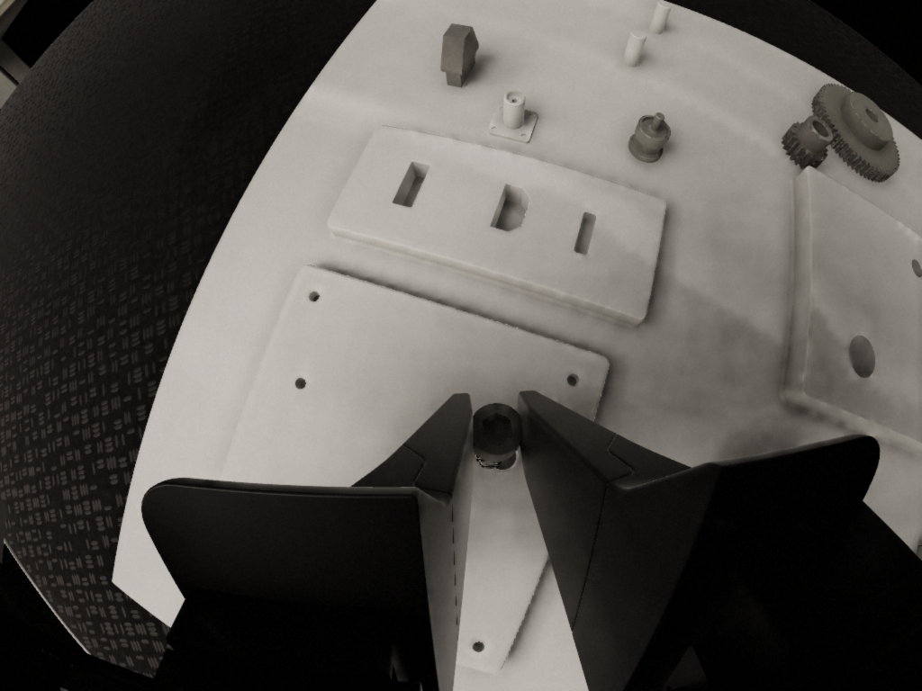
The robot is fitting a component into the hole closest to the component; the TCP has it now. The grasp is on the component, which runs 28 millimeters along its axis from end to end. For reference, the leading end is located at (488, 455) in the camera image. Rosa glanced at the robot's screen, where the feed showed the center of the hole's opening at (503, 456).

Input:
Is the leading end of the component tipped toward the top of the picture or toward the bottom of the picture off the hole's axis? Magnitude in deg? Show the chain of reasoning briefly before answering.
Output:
Leading end at (488, 455)
20 mm back along its center line: (494, 437)
If it were straight, that would be at (489, 456)
The difference has a component of 19.2 px toward the top of the picture
At about 4.01 px/mm, that's 19.2 / 4.01 = 4.8 mm
Its tail end leans asin(4.8 / 20) = 14° that way, so its leading end points toward the bottom of the picture
Answer: 14° down
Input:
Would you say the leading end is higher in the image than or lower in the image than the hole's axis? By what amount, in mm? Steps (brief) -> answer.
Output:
Leading end at (488, 455), hole at (503, 456)
Gap along the axis ≈ 4.9 mm
Pushed straight in, it lands at (488, 454)
Its miss has a component of 1.9 px toward the top of the picture
Scale that way ≈ 3.28 px/mm
Offset = 1.9 / 3.28 = 0.6 mm
Answer: 0.6 mm higher
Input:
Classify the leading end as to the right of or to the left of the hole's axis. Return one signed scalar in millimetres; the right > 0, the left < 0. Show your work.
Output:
Leading end at (488, 455), hole at (503, 456)
Gap along the axis ≈ 4.9 mm
Pushed straight in, it lands at (488, 454)
Its miss has a component of 14.7 px to the left
Scale that way ≈ 3.32 px/mm
Offset = 14.7 / 3.32 = 4.4 mm
Answer: -4.4
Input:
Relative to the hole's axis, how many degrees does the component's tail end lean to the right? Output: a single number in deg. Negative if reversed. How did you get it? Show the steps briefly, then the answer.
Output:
Leading end at (488, 455)
20 mm back along its center line: (494, 437)
If it were straight, that would be at (489, 456)
The difference has a component of 5.4 px to the right
At about 4.04 px/mm, that's 5.4 / 4.04 = 1.3 mm
Its tail end leans asin(1.3 / 20) = 4° that way, so its leading end points to the left
Answer: 4
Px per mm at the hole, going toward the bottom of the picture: 3.3
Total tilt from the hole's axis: 14°
